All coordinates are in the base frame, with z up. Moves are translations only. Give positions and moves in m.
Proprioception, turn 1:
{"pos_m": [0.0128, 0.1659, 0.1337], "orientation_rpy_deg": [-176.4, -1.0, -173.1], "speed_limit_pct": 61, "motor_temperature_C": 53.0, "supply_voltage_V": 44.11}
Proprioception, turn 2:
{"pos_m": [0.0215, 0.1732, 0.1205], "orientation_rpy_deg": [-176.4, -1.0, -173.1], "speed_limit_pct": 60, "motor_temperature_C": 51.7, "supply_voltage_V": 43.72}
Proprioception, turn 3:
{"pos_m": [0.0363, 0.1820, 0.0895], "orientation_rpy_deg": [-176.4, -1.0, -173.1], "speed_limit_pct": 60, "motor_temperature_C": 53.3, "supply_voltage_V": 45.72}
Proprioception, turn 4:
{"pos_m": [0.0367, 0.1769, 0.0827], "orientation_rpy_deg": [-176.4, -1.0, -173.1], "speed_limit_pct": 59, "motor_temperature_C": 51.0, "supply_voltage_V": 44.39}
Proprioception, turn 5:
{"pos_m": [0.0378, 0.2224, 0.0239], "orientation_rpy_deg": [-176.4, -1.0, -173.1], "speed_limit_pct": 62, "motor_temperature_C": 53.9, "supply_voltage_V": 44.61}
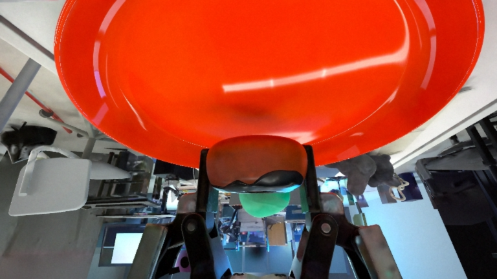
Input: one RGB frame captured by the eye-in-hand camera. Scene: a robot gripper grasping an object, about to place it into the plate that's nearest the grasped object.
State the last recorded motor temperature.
53.9 C
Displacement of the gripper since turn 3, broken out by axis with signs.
[0.0015, 0.0404, -0.0656]
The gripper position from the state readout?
[0.0378, 0.2224, 0.0239]
